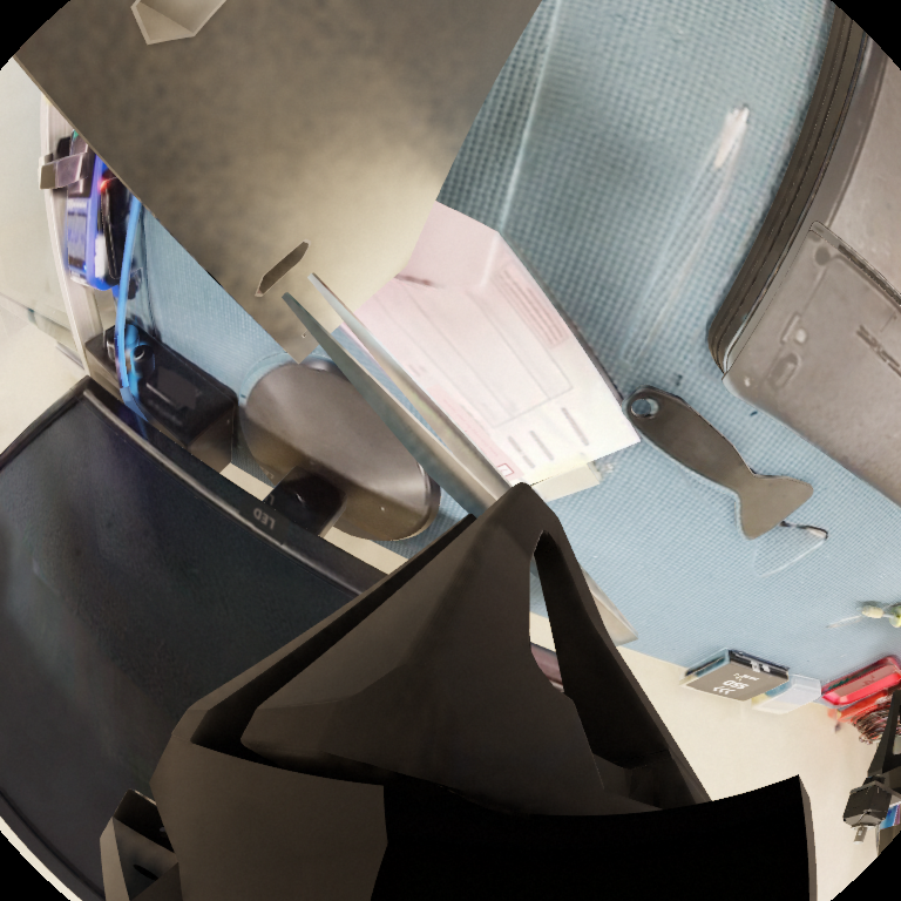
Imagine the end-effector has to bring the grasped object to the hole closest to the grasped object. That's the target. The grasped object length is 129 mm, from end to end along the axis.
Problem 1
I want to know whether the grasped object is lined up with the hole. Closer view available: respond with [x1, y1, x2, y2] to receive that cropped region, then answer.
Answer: [210, 210, 410, 410]
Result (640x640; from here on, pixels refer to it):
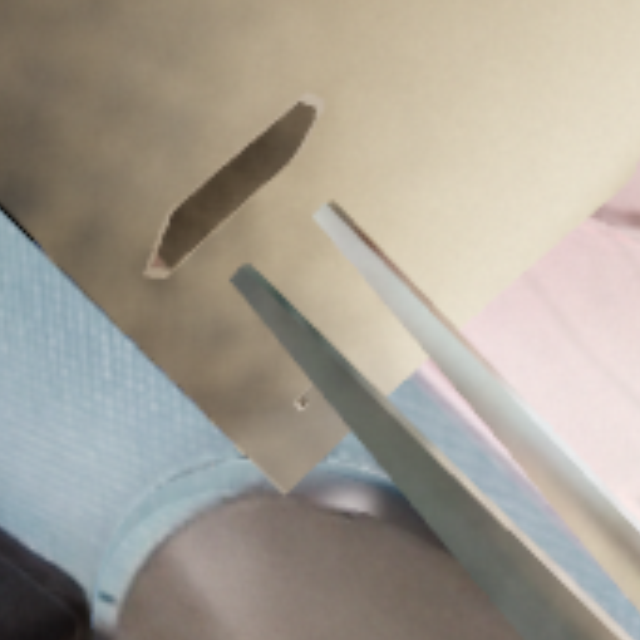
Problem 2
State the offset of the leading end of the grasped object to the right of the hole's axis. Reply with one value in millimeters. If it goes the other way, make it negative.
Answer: -0.2
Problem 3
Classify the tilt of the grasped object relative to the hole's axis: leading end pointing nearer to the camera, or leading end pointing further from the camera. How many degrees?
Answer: further, 3°
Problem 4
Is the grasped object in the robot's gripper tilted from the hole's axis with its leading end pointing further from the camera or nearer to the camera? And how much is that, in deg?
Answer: further, 3°
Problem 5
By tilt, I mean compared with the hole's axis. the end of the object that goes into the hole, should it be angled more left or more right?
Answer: left
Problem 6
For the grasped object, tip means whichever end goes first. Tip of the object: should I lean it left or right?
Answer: Left.
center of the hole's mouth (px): [232, 186]
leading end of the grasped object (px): [279, 237]
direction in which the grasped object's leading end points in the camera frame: [-0.67, -0.72, -0.18]
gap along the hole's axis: 5.3 mm
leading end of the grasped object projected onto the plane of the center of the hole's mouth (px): [231, 189]
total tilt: 3°
